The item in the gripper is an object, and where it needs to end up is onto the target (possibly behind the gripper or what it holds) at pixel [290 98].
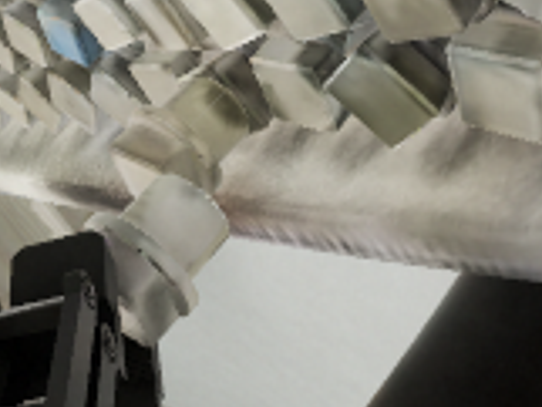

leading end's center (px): [194, 205]
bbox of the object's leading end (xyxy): [157, 170, 232, 238]
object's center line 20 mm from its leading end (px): [131, 275]
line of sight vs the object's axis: 68°

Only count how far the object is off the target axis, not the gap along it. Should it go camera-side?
Yes.

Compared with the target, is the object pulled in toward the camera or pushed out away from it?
Pushed out

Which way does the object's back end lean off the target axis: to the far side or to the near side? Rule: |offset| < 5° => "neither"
neither
